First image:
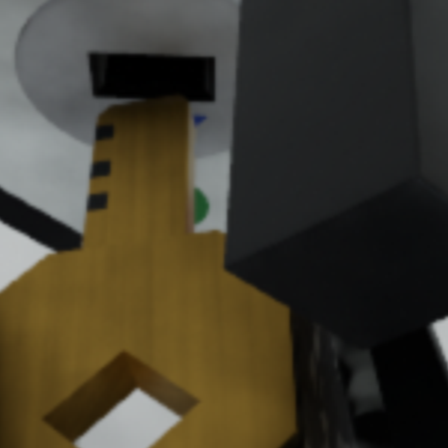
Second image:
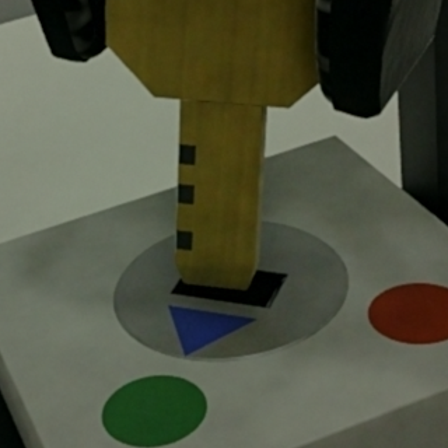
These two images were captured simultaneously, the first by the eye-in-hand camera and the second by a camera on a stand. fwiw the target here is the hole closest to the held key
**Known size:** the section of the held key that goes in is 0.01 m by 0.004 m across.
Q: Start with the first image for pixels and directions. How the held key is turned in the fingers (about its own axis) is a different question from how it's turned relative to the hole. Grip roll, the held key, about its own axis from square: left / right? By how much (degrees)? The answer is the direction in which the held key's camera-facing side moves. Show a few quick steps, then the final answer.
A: Across its leading end, its midline runs from x=106, y=112 to x=188, y=99
Square in the fingers, that would run from x=105, y=104 to x=188, y=108
So it's rolled about 15° left
Final answer: Left, 15°
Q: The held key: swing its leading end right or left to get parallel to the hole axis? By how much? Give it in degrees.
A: Right, 2°
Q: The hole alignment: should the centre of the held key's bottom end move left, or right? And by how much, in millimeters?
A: Right, 0.2 mm
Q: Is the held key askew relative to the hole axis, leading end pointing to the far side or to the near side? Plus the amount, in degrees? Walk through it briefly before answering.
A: Leading end at x=147, y=106
30 mm back along its center line: x=134, y=305
If it were straight, that would be at x=117, y=353
The difference has a component of 39.6 px to the near side
At about 5.23 px/mm, that's 39.6 / 5.23 = 7.6 mm
Its rear end leans asin(7.6 / 30) = 15° that way, so its leading end points to the far side
Final answer: Far side, 15°
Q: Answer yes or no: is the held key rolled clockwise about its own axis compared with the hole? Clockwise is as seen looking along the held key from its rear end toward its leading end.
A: No
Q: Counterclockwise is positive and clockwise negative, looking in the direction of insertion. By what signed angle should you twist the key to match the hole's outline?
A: -11°
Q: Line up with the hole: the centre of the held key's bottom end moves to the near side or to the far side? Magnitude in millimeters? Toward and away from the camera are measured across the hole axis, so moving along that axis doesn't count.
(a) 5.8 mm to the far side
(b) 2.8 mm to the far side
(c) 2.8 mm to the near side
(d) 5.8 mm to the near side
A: c
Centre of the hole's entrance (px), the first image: x=152, y=77
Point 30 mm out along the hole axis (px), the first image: x=123, y=323
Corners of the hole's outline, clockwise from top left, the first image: x=94, y=56, x=208, y=60, x=208, y=98, x=98, y=93
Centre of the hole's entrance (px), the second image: x=229, y=283
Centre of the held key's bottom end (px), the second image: x=216, y=284
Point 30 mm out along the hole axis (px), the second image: x=201, y=71
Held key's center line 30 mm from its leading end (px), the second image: x=226, y=48
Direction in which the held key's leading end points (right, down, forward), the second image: [-0.02, 0.95, 0.32]
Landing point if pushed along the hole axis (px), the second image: x=217, y=296
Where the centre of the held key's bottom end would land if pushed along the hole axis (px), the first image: x=148, y=93
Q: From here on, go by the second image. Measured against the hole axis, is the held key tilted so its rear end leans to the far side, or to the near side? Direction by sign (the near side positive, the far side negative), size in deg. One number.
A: -11
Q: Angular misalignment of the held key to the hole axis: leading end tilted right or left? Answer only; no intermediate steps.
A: Left
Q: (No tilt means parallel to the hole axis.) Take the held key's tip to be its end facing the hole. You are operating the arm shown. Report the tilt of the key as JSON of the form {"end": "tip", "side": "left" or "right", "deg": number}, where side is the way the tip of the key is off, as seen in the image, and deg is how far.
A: {"end": "tip", "side": "left", "deg": 9}
